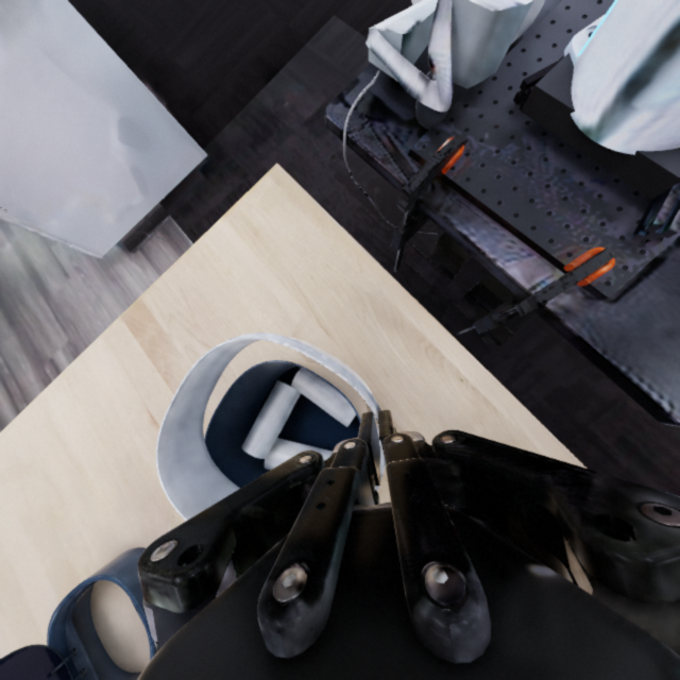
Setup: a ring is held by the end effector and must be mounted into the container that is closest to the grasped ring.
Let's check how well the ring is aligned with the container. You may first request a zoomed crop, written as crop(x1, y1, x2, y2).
crop(60, 280, 420, 640)
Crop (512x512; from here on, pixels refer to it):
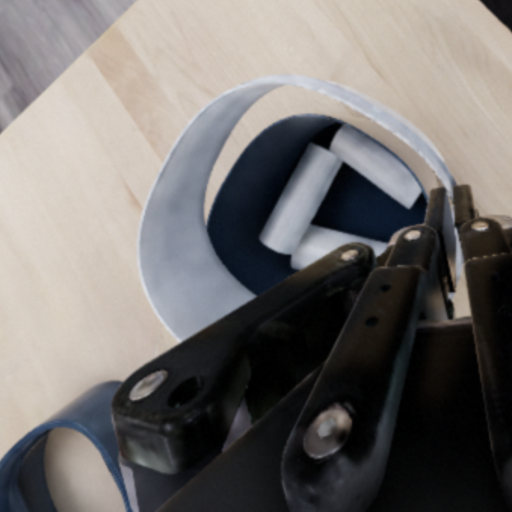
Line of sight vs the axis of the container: 28 degrees
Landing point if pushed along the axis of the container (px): (339, 198)
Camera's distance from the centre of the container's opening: 22.8 cm
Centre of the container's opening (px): (314, 234)
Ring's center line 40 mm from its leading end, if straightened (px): (287, 232)
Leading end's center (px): (323, 208)
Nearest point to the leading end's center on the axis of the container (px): (295, 249)
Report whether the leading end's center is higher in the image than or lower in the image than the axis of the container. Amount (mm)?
Higher, 21 mm
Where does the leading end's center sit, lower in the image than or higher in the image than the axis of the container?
Higher
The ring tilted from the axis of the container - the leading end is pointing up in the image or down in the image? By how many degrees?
Up, 10 degrees
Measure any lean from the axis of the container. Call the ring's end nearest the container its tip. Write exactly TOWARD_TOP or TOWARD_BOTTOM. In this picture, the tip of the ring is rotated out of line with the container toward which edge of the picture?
TOWARD_TOP
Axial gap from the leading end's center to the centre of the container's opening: 24 mm
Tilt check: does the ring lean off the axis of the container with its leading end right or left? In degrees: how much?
Left, 3 degrees
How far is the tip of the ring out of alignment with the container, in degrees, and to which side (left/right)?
3 degrees, left
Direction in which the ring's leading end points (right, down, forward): [0.11, -0.06, 0.99]
